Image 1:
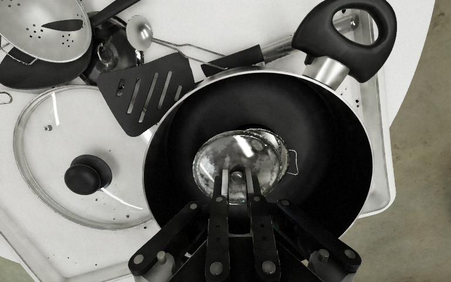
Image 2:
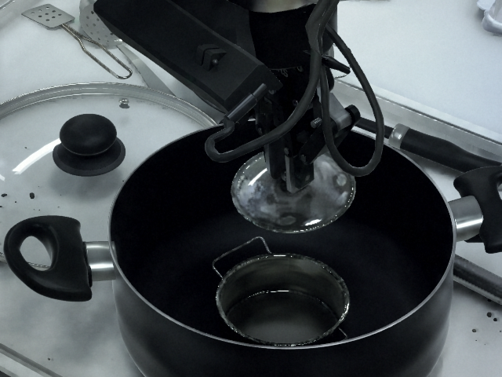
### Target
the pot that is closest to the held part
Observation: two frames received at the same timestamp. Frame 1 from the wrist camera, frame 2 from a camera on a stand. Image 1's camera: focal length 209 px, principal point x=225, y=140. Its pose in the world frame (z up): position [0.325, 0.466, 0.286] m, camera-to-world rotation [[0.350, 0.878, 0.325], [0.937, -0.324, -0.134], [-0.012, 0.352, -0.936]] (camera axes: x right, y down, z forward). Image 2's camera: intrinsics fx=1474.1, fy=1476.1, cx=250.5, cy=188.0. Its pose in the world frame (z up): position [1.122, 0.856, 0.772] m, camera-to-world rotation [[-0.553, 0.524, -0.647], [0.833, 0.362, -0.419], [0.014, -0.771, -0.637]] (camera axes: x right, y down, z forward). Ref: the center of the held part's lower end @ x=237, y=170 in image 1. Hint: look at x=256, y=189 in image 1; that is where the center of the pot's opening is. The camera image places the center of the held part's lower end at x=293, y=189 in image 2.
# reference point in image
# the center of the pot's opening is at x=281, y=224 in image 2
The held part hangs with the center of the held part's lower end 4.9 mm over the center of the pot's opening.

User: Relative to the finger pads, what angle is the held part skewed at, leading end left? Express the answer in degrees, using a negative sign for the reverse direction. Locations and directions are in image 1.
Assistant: 1
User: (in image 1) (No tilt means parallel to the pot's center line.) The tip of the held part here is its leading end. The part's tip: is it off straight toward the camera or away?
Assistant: Toward, by 6°.
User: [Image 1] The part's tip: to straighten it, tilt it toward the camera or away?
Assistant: Away, by 6°.
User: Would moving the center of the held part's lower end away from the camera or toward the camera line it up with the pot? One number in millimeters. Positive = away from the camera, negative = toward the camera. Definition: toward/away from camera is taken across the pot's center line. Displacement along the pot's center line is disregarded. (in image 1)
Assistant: 29.5
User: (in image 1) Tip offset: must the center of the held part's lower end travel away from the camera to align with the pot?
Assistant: yes
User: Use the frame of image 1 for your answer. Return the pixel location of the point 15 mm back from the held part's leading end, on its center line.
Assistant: x=238, y=179
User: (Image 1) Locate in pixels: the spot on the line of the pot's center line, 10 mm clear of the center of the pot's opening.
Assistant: x=257, y=195
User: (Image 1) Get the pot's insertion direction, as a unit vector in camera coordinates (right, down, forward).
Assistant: [0.01, -0.35, 0.94]
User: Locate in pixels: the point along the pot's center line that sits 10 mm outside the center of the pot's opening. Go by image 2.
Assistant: x=282, y=213
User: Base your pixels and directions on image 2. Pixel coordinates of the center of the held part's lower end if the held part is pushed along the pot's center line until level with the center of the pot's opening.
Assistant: x=293, y=194
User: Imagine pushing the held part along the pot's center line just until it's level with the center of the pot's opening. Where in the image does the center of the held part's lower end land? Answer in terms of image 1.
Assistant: x=237, y=168
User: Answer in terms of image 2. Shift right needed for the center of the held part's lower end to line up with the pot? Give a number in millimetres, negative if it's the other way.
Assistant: -7.3
